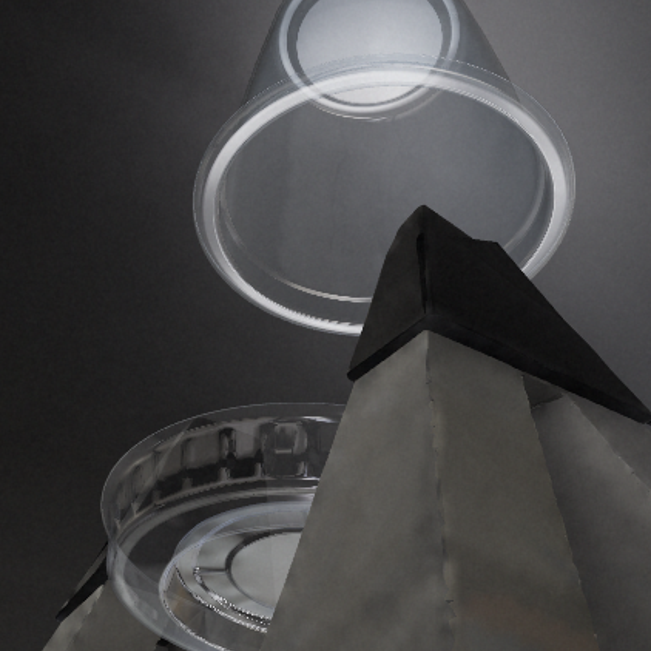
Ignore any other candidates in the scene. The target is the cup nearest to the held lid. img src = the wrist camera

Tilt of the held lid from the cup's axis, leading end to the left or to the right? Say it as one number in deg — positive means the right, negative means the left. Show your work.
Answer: Leading end at (320, 536)
10 mm back along its center line: (315, 625)
If it were straight, that would be at (320, 627)
The difference has a component of 5.4 px to the left
At about 10.03 px/mm, that's 5.4 / 10.03 = 0.5 mm
Its rear end leans asin(0.5 / 10) = 3° that way, so its leading end points to the right
So: 3

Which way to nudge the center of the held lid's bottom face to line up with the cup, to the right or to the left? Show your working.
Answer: Leading end at (320, 536), cup at (380, 221)
Gap along the axis ≈ 31.9 mm
Pushed straight on, it lands at (318, 307)
Its miss has a component of 65.6 px to the left
Scale that way ≈ 8.31 px/mm
Offset = 65.6 / 8.31 = 7.9 mm
So: right

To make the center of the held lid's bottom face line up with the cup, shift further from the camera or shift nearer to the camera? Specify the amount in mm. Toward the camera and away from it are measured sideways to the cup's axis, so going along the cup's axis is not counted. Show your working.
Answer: Leading end at (320, 536), cup at (380, 221)
Gap along the axis ≈ 31.9 mm
Pushed straight on, it lands at (318, 307)
Its miss has a component of 83.2 px further from the camera
Scale that way ≈ 5.6 px/mm
Offset = 83.2 / 5.6 = 14.9 mm
So: nearer, 14.9 mm

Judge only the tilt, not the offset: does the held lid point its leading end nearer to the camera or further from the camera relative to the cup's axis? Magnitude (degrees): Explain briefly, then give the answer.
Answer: If it were straight, the held lid would be seen about 63° from end-on
It's seen about 61° from end-on
Its rear end leans 63 - 61 = 2° nearer to the camera, so its leading end points further from the camera
So: further, 2°

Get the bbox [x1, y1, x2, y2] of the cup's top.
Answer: [192, 64, 575, 339]

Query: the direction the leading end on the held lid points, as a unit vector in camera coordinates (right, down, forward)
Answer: [0.10, -0.74, 0.66]
